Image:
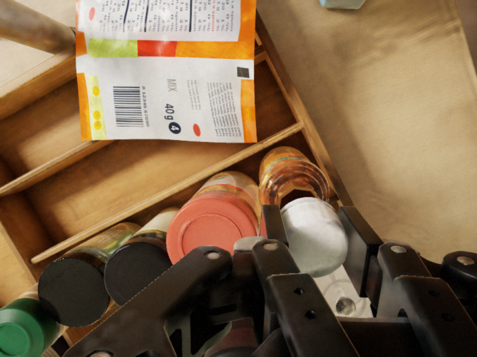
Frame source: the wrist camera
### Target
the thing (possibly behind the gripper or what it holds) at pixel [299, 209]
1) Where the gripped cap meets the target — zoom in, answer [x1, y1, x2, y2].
[260, 160, 370, 270]
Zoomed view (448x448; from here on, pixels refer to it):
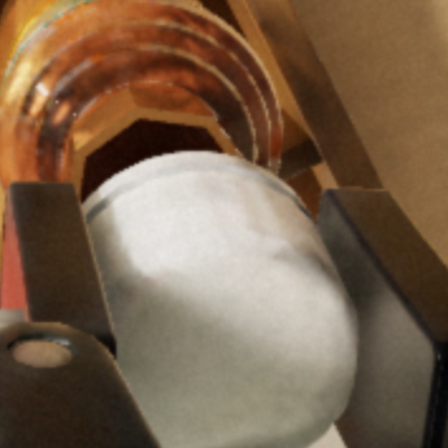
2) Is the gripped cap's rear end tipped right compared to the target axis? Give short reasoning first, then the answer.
Leading end at x=188, y=275
20 mm back along its center line: x=223, y=363
If it were straight, that would be at x=209, y=331
The difference has a component of 15.3 px right
At about 10.4 px/mm, that's 15.3 / 10.4 = 1.5 mm
Its rear end leans asin(1.5 / 20) = 4° that way, so its leading end points left
=> Yes
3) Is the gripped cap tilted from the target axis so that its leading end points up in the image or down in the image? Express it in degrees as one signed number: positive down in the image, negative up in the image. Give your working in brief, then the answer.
Leading end at x=188, y=275
20 mm back along its center line: x=223, y=363
If it were straight, that would be at x=209, y=331
The difference has a component of 32.4 px down in the image
At about 9.86 px/mm, that's 32.4 / 9.86 = 3.3 mm
Its rear end leans asin(3.3 / 20) = 9° that way, so its leading end points up in the image
=> -9
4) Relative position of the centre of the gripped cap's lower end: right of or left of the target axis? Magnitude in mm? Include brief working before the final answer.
Leading end at x=188, y=275, target at x=160, y=200
Gap along the axis ≈ 22.7 mm
Pushed straight on, it lands at x=169, y=226
Its miss has a component of 10.2 px right
Scale that way ≈ 8.14 px/mm
Offset = 10.2 / 8.14 = 1.3 mm
=> Right, 1.3 mm
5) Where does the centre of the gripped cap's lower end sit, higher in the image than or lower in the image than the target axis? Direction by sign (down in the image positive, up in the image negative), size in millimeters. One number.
+3.3
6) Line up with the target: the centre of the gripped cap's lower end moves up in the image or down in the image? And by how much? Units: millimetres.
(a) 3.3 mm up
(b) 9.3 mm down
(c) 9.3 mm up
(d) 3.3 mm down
a
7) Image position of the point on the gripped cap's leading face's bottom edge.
x=181, y=395
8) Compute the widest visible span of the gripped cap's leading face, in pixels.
271 px
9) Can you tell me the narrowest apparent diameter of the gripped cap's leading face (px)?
241 px
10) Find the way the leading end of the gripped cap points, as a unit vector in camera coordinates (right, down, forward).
[0.00, -0.31, 0.95]
